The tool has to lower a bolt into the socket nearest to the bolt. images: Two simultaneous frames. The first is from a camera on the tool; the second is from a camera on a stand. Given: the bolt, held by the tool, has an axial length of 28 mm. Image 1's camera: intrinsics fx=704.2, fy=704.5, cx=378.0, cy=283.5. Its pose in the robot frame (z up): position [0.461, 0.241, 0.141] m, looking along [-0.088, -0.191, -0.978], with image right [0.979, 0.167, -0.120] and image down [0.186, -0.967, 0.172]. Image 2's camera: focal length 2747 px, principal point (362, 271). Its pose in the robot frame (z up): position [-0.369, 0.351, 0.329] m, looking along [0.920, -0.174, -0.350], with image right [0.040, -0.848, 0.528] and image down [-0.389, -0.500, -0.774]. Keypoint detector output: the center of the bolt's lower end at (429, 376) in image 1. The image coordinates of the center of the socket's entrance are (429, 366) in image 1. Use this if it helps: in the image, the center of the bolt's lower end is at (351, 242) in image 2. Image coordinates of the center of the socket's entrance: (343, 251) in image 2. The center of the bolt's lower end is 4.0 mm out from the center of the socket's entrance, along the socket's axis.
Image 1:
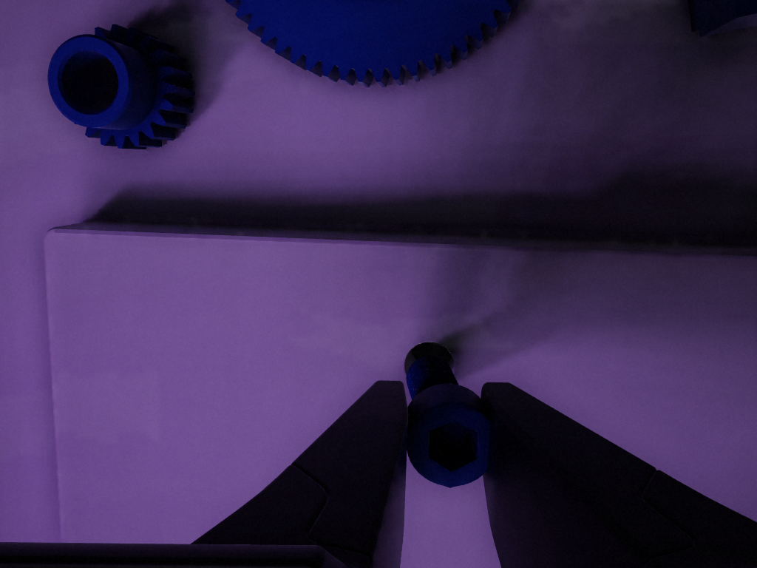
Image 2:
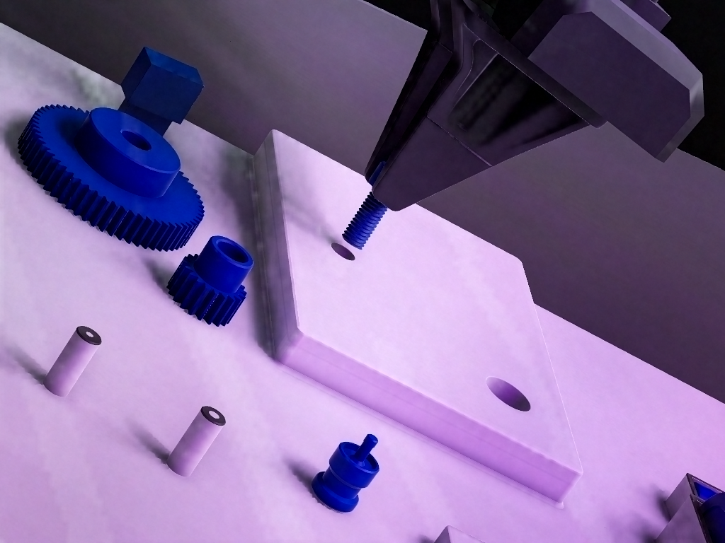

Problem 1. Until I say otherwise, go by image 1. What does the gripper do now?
Tilt the bolt's back end 7.5 degrees left, pivoting on its leading end. Move the bolt 0.7 mm closer to the camera. Then slide it straight in.

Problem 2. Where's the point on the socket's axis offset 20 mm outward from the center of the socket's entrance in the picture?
(423, 403)

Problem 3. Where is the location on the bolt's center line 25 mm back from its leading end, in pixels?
(442, 436)

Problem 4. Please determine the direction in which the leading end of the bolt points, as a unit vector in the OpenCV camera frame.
[-0.01, -0.21, 0.98]

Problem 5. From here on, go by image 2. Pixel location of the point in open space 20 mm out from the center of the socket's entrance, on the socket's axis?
(375, 203)

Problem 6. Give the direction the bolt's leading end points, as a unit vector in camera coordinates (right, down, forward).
[-0.54, 0.81, 0.22]

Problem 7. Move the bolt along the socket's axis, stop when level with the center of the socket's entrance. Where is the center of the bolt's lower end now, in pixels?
(345, 252)

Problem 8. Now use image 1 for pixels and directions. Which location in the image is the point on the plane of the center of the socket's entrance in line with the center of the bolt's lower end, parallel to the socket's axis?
(430, 370)

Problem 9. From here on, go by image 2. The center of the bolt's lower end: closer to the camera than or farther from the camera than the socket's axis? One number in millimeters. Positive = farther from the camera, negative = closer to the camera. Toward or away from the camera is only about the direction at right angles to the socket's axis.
0.4
